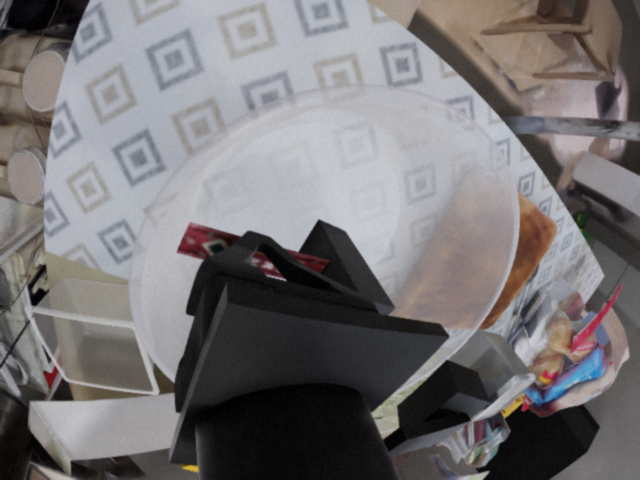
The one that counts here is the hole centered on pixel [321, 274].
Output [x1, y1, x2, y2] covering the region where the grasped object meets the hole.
[140, 190, 370, 420]
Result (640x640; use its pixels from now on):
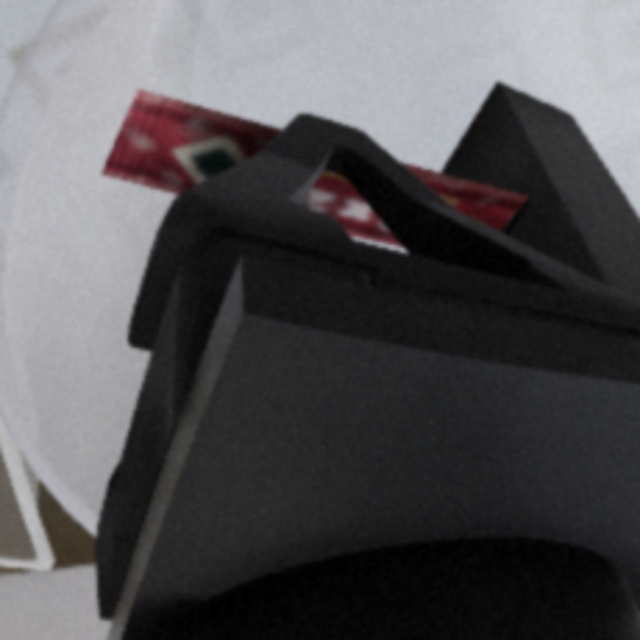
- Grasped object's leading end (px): (499, 231)
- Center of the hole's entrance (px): (505, 234)
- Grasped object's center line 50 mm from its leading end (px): (295, 181)
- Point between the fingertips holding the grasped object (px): (311, 184)
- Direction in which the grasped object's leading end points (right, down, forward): [0.84, 0.25, 0.49]
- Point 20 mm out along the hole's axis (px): (436, 210)
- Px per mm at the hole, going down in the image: 4.0
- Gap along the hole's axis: 8 mm
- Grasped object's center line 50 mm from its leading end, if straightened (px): (300, 160)
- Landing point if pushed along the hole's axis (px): (527, 240)
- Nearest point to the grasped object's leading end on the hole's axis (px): (478, 225)
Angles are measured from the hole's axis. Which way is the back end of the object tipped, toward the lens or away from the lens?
Toward the lens
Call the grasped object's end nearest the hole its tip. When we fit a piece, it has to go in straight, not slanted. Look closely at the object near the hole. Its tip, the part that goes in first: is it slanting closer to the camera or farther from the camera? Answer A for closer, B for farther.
B
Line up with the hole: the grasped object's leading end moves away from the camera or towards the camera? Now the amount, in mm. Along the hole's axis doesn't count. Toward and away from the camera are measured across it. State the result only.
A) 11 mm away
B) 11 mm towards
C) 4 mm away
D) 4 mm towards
A
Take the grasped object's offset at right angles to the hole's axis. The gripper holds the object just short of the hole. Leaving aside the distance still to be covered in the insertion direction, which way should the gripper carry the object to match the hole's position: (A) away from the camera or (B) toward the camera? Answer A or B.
A
